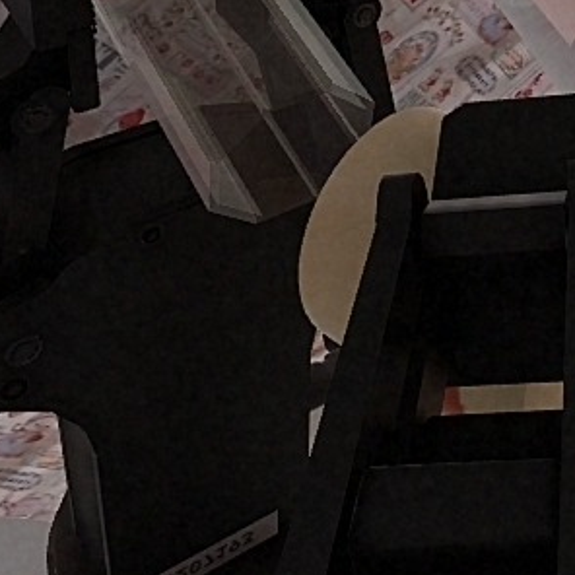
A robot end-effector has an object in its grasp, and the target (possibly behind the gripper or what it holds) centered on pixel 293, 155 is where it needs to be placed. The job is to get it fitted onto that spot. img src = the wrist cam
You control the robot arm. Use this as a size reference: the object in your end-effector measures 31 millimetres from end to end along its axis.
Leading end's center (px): (390, 222)
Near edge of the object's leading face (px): (341, 158)
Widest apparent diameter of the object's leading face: 252 px
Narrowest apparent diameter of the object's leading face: 140 px
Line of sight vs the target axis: 56.3°
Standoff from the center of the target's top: 1.53 cm
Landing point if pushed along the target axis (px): (332, 136)

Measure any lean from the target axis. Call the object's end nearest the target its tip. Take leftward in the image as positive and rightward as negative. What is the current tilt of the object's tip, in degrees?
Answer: 21.5°

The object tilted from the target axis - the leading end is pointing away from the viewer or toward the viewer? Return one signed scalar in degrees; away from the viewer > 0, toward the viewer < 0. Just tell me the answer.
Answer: 10.2

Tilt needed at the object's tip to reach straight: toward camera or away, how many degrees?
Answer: Toward, 10.2°

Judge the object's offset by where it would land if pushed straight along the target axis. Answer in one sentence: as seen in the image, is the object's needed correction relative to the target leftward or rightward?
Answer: Its needed correction is leftward.

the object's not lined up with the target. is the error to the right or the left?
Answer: to the right
